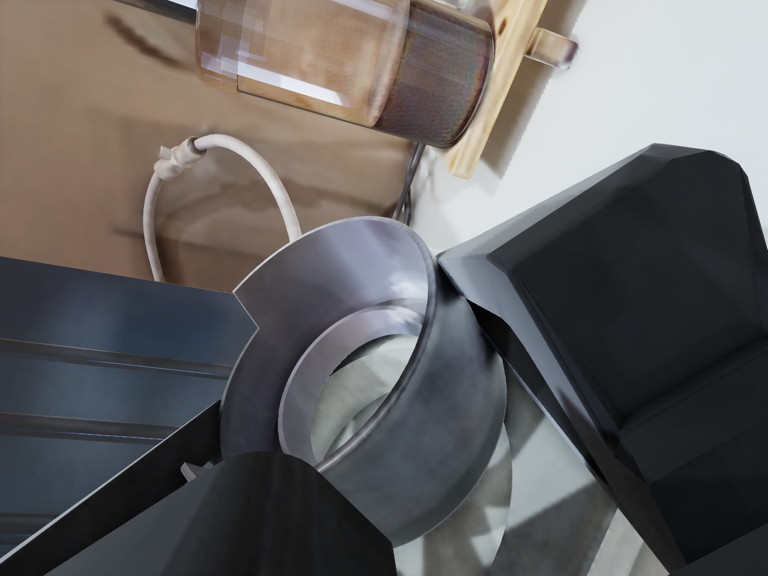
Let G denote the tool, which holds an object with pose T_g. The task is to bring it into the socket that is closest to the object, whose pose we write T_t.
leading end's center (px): [378, 404]
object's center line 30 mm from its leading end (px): [310, 348]
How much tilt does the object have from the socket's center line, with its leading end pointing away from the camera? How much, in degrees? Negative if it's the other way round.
-1
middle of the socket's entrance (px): [369, 473]
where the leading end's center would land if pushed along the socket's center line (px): [386, 411]
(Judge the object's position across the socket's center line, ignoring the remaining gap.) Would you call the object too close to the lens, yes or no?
No
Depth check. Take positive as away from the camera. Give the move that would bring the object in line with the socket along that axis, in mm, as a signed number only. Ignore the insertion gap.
-7
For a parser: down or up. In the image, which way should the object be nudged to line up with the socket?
down
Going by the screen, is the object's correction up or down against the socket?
The correction is down on the screen.
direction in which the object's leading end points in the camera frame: [0.50, 0.59, 0.63]
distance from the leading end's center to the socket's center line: 17 mm
